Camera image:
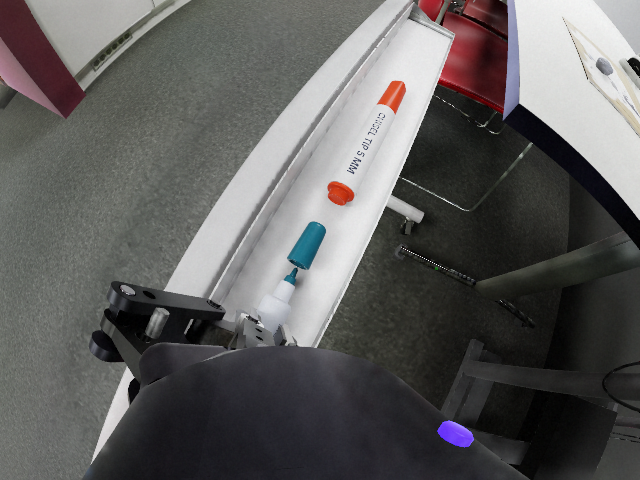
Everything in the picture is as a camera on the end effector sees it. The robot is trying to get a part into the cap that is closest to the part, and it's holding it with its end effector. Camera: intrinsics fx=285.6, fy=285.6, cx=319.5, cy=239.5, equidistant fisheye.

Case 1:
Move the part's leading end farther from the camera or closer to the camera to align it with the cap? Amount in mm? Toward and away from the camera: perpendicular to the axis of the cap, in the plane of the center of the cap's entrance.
Unclear from this view: somewhere between 8.0 mm closer and 8.0 mm farther. I'd look again from closer, or from another side.
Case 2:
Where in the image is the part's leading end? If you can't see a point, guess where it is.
(297, 266)
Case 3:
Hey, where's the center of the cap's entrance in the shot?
(297, 264)
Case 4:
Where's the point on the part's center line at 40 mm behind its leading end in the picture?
(267, 322)
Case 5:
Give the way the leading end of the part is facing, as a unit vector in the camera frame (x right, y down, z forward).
[0.45, -0.84, 0.32]
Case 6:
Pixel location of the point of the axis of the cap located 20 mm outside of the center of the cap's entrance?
(282, 292)
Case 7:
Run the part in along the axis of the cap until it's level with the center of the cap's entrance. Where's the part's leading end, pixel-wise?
(298, 265)
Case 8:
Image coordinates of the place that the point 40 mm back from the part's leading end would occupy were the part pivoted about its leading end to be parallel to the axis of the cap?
(267, 322)
